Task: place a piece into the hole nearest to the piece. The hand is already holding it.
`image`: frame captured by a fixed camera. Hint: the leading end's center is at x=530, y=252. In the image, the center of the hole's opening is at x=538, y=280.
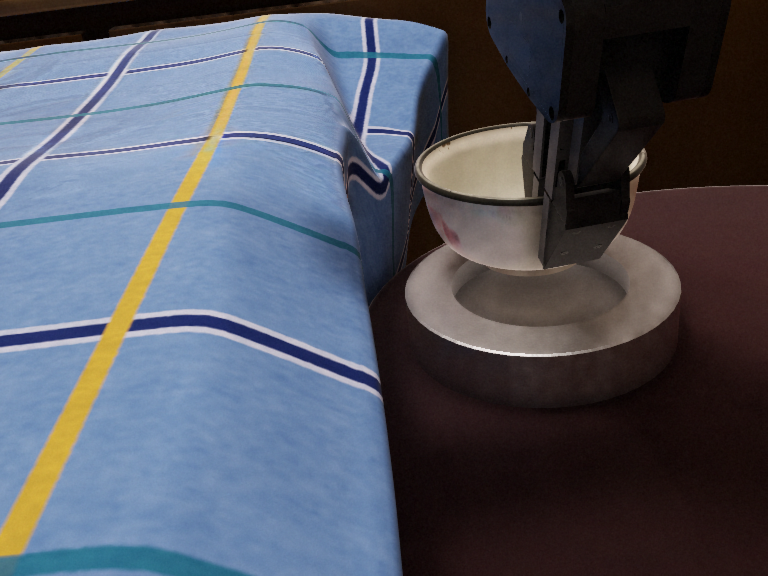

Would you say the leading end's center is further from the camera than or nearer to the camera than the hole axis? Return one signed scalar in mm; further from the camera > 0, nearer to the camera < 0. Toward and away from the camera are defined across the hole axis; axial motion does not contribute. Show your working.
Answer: Leading end at x=530, y=252, hole at x=538, y=280
Gap along the axis ≈ 1.3 mm
Pushed straight in, it lands at x=530, y=255
Its miss has a component of 25.7 px further from the camera
Scale that way ≈ 0.96 px/mm
Offset = 25.7 / 0.96 = 26.8 mm
So: 26.8
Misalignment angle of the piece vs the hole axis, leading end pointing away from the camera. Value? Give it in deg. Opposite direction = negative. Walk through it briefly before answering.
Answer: Leading end at x=530, y=252
20 mm back along its center line: x=529, y=215
If it were straight, that would be at x=529, y=216
The difference has a component of 0.3 px further from the camera
At about 0.85 px/mm, that's 0.3 / 0.85 = 0.4 mm
Its top leans asin(0.4 / 20) = 1° that way, so its leading end points nearer to the camera
So: -1
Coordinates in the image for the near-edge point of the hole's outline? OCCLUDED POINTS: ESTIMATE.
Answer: x=540, y=326
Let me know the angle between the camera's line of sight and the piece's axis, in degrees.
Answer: 64
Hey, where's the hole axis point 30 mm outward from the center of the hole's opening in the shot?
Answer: x=537, y=222
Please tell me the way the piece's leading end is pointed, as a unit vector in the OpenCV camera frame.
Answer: [0.11, 0.88, 0.46]
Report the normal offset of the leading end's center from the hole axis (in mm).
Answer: 26.9
